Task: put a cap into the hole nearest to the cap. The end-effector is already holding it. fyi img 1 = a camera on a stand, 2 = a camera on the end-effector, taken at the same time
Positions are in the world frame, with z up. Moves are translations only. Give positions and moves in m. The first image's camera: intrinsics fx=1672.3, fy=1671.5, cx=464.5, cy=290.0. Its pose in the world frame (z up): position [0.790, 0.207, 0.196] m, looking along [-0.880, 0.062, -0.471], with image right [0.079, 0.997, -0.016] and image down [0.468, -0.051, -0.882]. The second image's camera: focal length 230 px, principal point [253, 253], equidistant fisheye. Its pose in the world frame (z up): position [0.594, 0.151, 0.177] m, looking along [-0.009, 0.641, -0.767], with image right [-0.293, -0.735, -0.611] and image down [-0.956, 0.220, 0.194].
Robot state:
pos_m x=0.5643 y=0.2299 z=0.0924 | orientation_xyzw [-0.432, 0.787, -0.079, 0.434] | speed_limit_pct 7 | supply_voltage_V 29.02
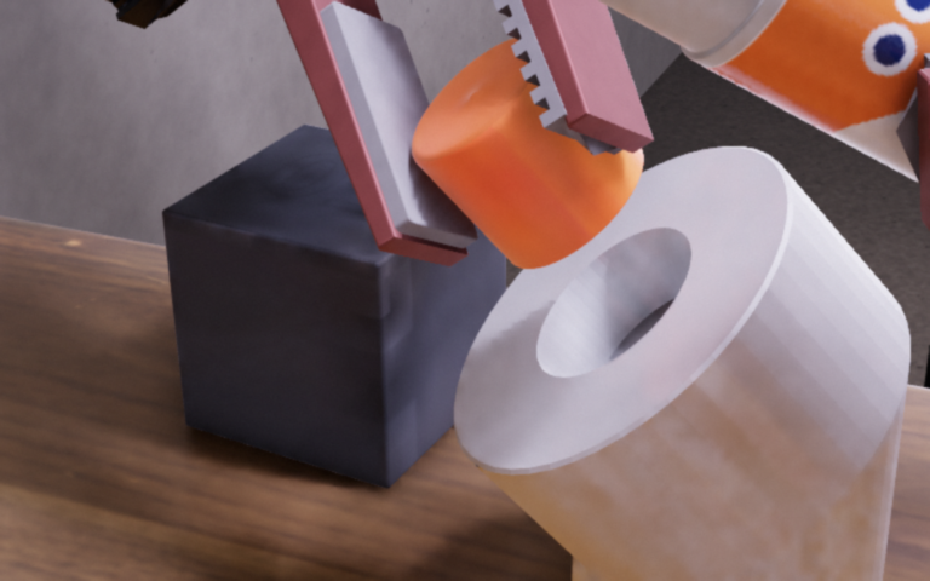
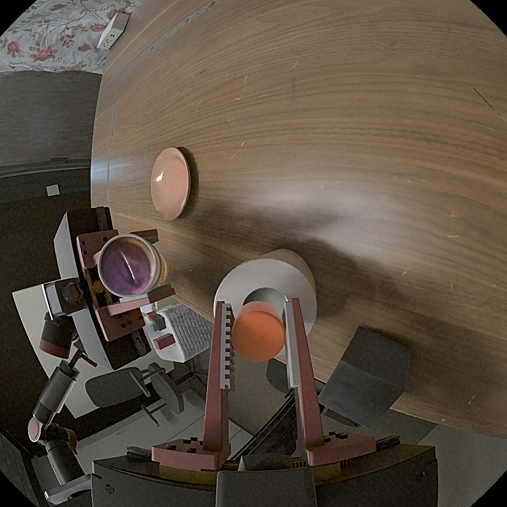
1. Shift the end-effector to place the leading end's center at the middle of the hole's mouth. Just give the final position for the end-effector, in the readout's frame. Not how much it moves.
x=0.5656 y=0.2361 z=0.0752
